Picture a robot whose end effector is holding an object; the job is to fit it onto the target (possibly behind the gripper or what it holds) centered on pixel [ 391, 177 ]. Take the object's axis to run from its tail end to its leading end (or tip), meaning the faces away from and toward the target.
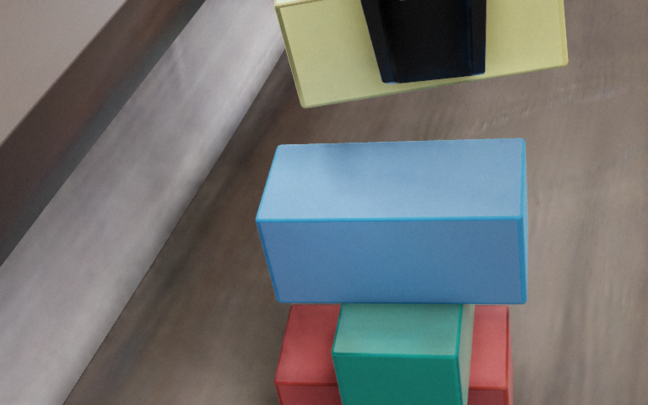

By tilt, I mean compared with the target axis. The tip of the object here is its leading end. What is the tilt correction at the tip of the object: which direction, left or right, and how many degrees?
Left, 3°
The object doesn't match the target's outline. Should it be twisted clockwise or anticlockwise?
clockwise
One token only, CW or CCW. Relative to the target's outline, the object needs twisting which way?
CW
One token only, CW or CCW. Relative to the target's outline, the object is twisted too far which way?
CCW
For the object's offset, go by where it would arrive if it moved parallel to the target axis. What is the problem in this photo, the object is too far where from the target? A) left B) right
B
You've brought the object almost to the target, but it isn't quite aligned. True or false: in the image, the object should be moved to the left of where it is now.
True
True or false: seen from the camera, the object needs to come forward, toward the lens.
True
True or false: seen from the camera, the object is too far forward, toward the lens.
False
